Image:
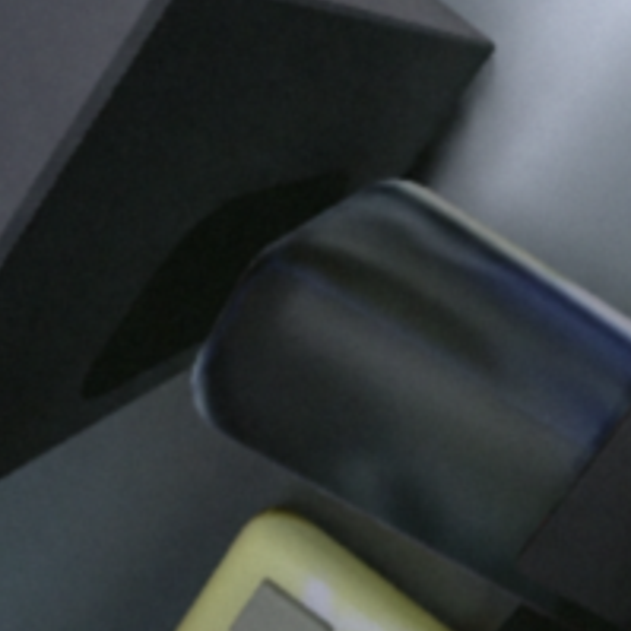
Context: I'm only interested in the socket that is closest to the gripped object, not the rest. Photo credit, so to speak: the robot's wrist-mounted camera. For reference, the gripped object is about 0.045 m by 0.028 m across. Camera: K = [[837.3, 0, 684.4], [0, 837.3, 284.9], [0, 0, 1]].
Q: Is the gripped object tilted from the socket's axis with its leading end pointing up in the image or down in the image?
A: down

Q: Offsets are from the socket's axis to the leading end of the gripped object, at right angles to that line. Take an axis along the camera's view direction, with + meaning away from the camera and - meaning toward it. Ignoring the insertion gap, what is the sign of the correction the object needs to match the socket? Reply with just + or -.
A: -

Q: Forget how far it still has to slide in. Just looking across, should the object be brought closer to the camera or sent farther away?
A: closer

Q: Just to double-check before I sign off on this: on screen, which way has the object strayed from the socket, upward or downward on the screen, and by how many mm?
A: Upward, 4 mm

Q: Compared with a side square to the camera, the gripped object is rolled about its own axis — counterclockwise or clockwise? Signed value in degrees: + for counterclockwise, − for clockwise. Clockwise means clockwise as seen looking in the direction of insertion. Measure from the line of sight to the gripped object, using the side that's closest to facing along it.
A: 30

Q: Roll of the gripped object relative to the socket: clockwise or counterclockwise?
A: counterclockwise
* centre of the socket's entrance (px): [237, 269]
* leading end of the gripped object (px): [285, 266]
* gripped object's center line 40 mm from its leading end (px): [541, 420]
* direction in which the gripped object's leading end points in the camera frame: [-0.82, -0.54, -0.18]
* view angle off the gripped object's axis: 78 degrees
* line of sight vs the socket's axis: 76 degrees
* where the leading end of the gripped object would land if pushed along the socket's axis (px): [261, 249]
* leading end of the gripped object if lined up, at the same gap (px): [262, 286]
